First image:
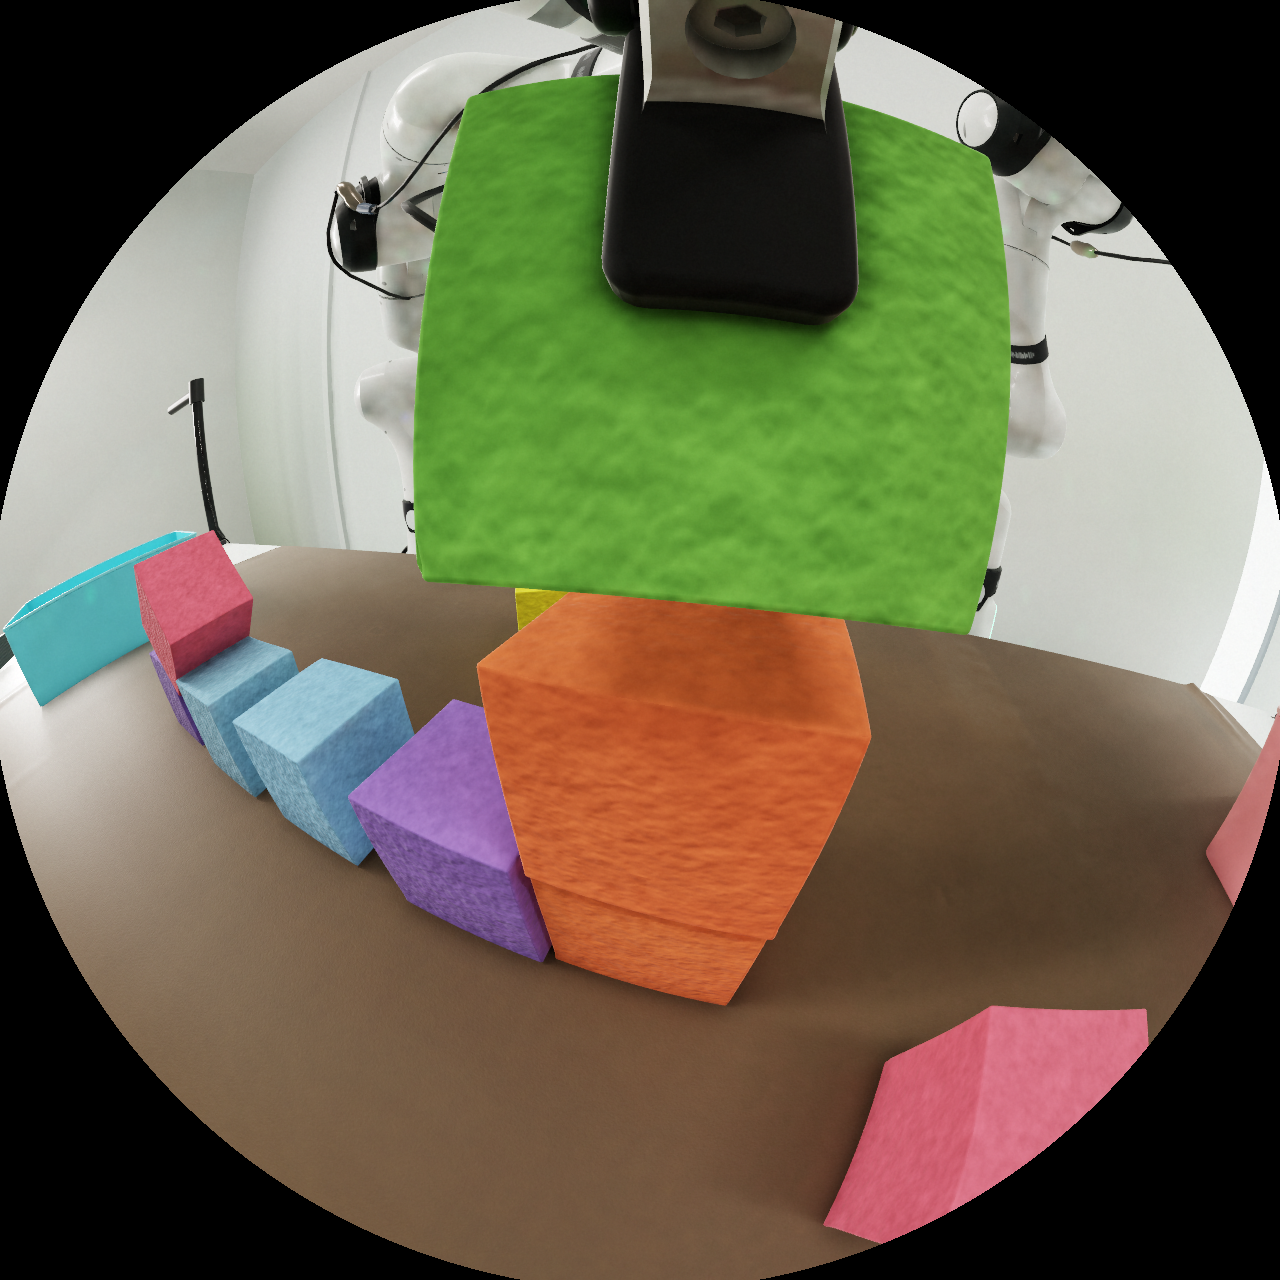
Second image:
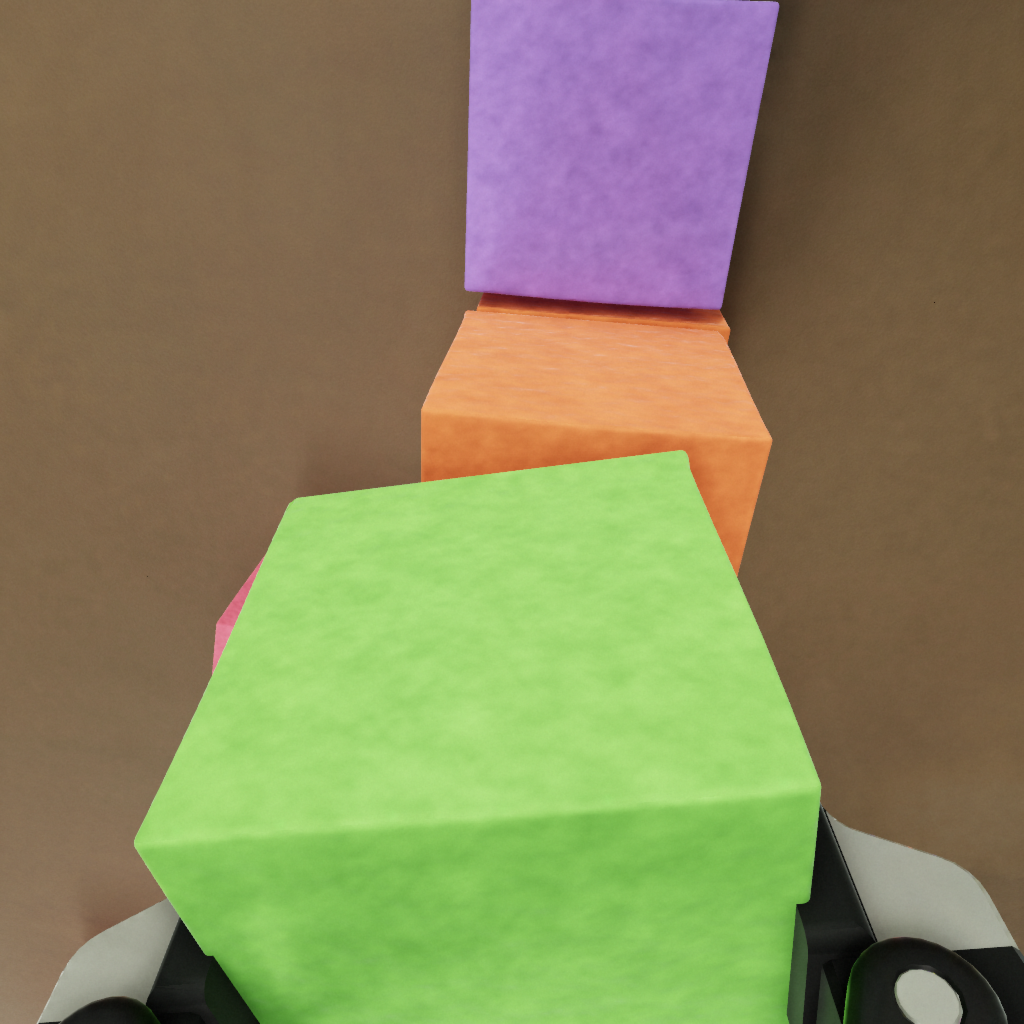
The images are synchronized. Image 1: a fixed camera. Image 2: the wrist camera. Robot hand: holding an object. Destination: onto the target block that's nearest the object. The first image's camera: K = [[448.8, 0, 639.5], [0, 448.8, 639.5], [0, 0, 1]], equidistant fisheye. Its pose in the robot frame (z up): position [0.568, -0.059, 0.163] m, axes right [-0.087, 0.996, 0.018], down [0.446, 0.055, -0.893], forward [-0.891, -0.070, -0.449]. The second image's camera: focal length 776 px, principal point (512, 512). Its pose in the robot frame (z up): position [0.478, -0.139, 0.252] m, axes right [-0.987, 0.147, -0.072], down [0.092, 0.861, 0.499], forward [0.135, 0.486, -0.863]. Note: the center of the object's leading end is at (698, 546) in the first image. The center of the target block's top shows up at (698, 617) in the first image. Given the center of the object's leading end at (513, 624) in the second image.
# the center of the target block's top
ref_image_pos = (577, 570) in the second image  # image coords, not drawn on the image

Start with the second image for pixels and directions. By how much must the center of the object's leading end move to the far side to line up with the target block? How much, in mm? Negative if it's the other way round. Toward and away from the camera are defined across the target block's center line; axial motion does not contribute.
-0.3
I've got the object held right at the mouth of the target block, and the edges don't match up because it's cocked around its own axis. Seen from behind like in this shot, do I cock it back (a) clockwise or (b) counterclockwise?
a
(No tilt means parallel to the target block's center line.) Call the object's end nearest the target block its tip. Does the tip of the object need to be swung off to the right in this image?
Yes.
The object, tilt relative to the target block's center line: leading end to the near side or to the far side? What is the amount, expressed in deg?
near side, 2°
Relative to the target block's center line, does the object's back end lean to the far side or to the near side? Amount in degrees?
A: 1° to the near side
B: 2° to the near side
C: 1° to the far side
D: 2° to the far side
D
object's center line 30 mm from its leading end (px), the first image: (714, 361)
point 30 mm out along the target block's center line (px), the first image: (708, 463)
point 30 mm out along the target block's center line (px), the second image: (577, 676)
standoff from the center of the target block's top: 17.3 mm
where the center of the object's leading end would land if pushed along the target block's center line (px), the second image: (520, 568)
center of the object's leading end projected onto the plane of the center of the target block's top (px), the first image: (691, 641)
